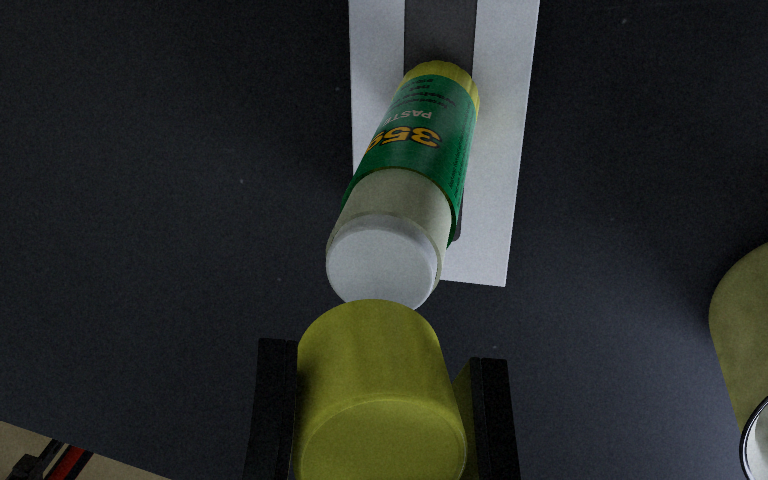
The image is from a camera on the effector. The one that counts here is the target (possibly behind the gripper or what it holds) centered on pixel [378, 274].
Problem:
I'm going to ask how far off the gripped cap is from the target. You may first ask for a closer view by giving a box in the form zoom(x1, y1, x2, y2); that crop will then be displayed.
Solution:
zoom(180, 80, 580, 480)
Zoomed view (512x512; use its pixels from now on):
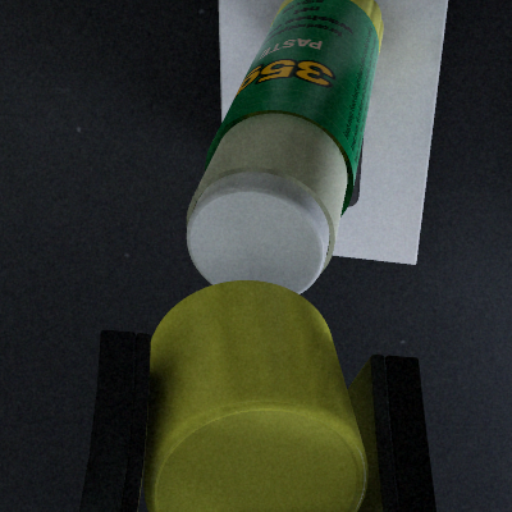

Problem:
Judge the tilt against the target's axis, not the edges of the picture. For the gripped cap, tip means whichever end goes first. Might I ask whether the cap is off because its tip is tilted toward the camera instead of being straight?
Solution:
No

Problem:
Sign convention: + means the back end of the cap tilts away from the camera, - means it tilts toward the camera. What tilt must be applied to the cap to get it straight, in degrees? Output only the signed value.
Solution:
+11

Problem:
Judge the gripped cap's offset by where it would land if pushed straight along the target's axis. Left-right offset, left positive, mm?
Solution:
-4 mm

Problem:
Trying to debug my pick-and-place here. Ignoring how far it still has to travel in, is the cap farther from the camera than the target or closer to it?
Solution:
Farther

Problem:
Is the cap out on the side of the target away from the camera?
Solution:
Yes

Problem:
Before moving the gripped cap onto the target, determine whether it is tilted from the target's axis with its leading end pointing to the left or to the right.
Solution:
left

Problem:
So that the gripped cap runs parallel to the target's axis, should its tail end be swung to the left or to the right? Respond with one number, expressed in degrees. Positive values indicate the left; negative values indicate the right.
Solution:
14
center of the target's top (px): (254, 248)
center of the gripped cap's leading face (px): (241, 359)
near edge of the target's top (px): (272, 191)
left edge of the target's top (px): (185, 226)
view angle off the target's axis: 37 degrees
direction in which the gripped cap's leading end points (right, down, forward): [-0.10, -0.43, 0.90]
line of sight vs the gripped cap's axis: 36 degrees
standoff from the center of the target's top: 17 mm
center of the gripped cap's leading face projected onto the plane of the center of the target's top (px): (261, 294)
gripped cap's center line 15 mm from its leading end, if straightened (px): (220, 428)
